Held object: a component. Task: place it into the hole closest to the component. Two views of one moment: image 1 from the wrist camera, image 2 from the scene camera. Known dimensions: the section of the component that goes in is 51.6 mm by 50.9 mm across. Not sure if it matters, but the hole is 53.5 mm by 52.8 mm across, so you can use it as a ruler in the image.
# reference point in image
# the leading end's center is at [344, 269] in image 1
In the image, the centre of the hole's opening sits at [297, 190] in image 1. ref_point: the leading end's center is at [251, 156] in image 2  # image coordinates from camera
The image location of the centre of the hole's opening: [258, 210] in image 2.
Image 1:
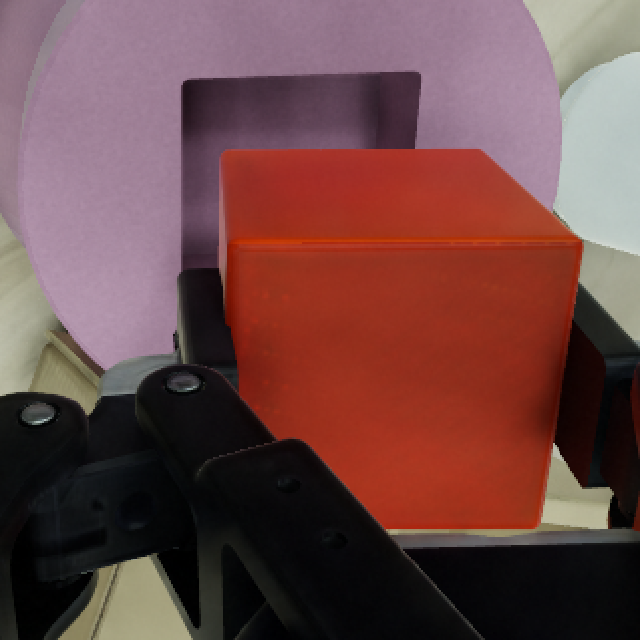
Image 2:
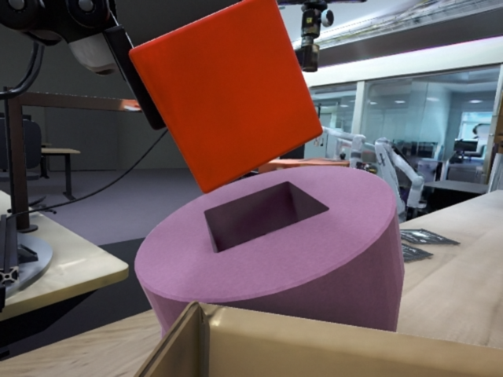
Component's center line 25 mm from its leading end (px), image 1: [363, 321]
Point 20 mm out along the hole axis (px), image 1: [320, 222]
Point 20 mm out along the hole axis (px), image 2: [247, 173]
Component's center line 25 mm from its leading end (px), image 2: [226, 103]
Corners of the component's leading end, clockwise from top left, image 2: [197, 172], [281, 129], [325, 134], [204, 196]
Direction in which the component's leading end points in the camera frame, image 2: [0.41, 0.86, 0.30]
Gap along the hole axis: 2.92 cm
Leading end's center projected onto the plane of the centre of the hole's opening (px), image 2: [267, 213]
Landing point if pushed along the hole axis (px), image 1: [309, 218]
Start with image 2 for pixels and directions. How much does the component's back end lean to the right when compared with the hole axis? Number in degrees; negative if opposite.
-9
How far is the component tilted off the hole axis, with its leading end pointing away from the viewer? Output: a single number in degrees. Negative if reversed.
-1
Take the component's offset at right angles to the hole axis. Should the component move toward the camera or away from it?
away
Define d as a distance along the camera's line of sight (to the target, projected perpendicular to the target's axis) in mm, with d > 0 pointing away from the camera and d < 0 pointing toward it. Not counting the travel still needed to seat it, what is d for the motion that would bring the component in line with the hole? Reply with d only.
6.3
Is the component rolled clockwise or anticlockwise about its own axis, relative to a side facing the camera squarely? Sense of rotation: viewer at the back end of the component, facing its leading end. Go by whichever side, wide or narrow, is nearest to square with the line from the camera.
Anticlockwise
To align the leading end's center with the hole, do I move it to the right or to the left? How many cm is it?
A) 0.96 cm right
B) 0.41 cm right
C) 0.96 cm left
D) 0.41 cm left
D
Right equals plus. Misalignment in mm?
4.1 mm
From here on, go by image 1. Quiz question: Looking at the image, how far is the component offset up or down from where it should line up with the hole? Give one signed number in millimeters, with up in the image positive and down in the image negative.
-6.9 mm
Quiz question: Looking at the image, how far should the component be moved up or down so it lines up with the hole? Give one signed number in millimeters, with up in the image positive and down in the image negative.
+6.9 mm
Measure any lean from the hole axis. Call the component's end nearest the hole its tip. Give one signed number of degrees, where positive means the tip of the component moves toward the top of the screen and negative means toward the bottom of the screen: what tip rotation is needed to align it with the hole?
2
